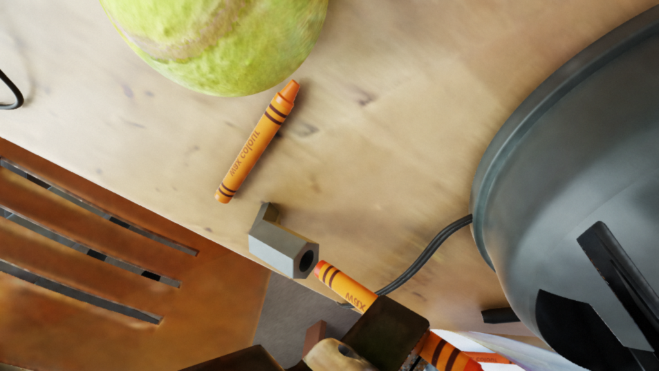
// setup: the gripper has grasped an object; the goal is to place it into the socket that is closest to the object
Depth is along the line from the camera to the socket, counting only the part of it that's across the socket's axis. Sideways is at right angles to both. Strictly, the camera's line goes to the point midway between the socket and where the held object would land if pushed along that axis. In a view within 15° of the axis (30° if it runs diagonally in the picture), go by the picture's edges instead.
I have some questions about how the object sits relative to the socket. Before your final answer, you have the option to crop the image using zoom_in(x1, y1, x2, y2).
zoom_in(290, 200, 410, 320)
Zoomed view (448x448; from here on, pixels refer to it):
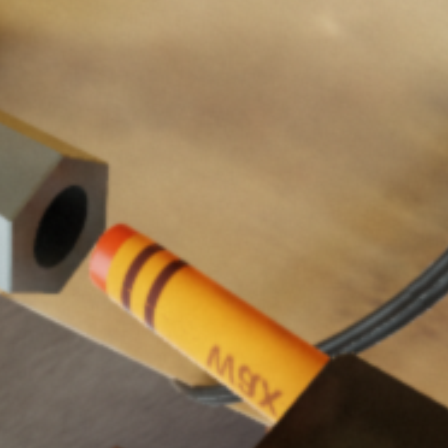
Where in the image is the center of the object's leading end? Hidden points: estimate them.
[108, 252]
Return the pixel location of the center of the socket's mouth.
[61, 226]
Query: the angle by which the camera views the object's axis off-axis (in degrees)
47°
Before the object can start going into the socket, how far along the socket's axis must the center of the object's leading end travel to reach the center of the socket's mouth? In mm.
8.7 mm
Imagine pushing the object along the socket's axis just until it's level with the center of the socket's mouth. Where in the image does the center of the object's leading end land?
[59, 225]
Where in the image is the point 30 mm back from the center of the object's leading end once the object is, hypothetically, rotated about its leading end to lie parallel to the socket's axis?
[305, 361]
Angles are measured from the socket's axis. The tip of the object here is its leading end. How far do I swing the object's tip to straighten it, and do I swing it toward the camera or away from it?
12°, toward the camera
